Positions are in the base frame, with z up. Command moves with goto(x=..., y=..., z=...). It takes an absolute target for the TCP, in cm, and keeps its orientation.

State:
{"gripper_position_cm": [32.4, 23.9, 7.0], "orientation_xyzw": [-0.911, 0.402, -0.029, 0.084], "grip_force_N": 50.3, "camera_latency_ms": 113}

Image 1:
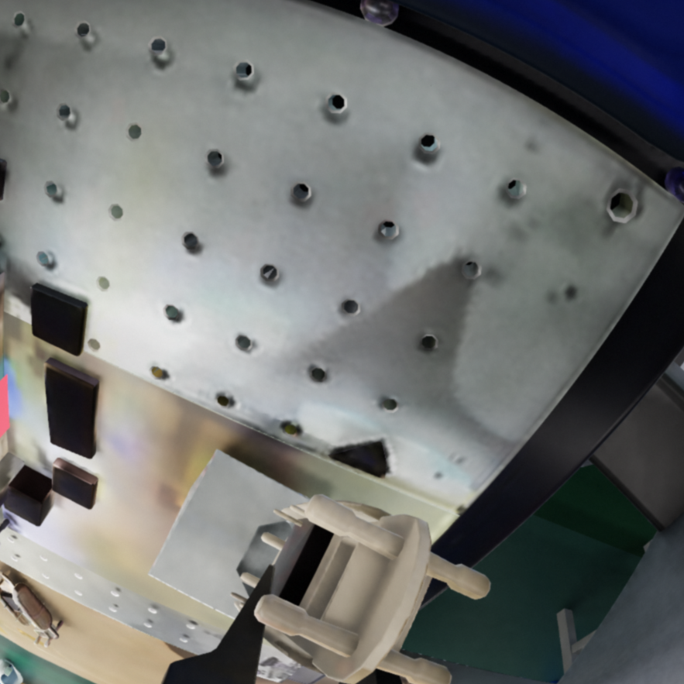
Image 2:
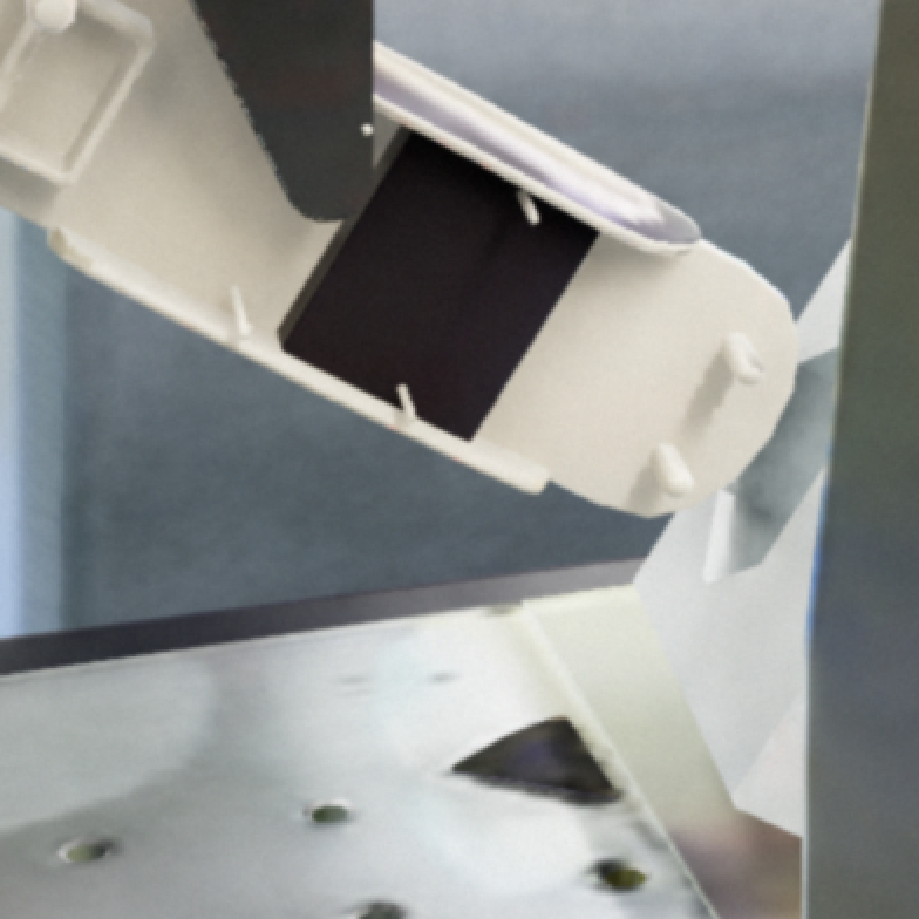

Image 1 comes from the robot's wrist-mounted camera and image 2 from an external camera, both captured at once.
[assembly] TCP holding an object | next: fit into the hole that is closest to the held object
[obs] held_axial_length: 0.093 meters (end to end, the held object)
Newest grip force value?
50.3 N
